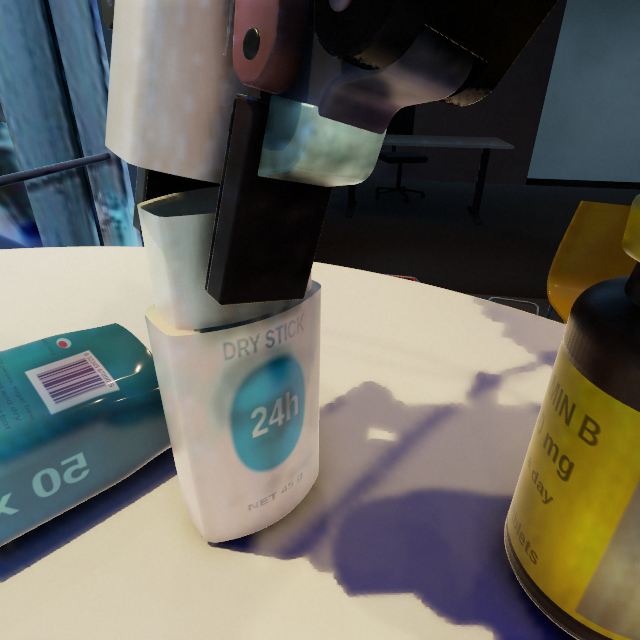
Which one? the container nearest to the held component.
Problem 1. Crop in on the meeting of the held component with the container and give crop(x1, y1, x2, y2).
crop(40, 0, 410, 370)
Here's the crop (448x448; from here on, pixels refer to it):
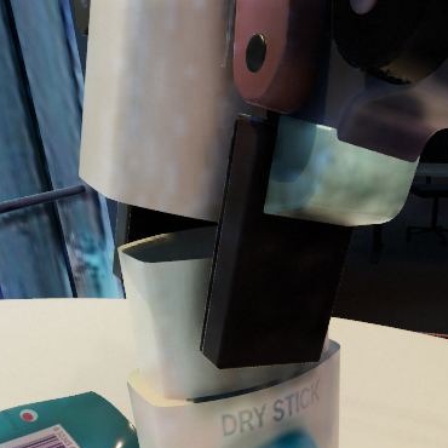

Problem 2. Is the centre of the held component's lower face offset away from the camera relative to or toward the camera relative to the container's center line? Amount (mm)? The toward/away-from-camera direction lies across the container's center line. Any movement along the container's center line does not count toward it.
toward, 1.3 mm

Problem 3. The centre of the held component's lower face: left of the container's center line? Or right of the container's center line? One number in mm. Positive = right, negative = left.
-1.5

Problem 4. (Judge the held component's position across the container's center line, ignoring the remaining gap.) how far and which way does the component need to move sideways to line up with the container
1.5 mm right

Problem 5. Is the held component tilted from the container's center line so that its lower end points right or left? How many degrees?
left, 16°

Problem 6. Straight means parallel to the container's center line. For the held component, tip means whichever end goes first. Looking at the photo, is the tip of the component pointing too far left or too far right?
It's pointing too far left.
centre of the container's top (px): (230, 237)
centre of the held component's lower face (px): (219, 205)
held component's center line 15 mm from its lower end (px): (234, 118)
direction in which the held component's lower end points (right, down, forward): [-0.27, 0.86, 0.42]
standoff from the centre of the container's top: 6.3 mm
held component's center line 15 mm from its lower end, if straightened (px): (210, 114)
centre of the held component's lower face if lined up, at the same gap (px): (227, 204)
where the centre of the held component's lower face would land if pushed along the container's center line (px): (222, 239)
